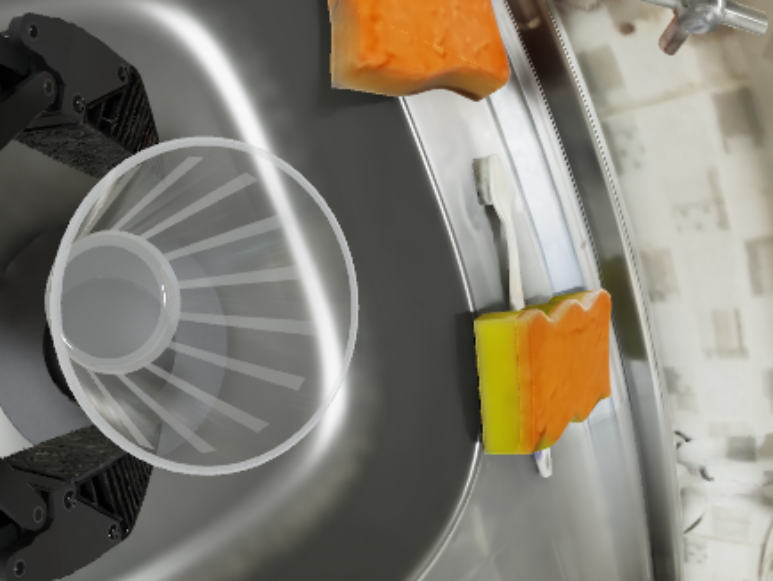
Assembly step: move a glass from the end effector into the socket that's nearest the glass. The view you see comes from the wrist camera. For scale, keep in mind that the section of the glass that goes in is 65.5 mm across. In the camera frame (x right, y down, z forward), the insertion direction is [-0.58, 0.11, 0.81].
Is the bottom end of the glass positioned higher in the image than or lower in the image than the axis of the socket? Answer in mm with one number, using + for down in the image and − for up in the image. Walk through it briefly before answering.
Leading end at (109, 302), socket at (110, 346)
Gap along the axis ≈ 2.6 mm
Pushed straight in, it lands at (108, 302)
Its miss has a component of 44.3 px up in the image
Scale that way ≈ 2.11 px/mm
Offset = 44.3 / 2.11 = 21.0 mm
=> -21.0
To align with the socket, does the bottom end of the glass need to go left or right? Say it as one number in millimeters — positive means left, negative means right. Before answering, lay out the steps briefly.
Leading end at (109, 302), socket at (110, 346)
Gap along the axis ≈ 2.6 mm
Pushed straight in, it lands at (108, 302)
Its miss has a component of 3.0 px left
Scale that way ≈ 2.02 px/mm
Offset = 3.0 / 2.02 = 1.5 mm
=> -1.5
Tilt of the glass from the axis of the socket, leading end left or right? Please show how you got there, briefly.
Leading end at (109, 302)
50 mm back along its center line: (138, 303)
If it were straight, that would be at (130, 302)
The difference has a component of 8.0 px right
At about 2.48 px/mm, that's 8.0 / 2.48 = 3.2 mm
Its back end leans asin(3.2 / 50) = 4° that way, so its leading end points left
=> left
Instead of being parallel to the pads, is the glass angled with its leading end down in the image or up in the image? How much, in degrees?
0°
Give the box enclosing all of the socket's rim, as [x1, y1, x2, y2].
[42, 276, 175, 415]
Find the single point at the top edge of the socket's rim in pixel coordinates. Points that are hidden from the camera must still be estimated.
(112, 276)
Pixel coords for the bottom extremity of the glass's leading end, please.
(108, 366)
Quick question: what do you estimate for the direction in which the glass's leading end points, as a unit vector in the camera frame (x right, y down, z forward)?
[-0.63, 0.10, 0.77]
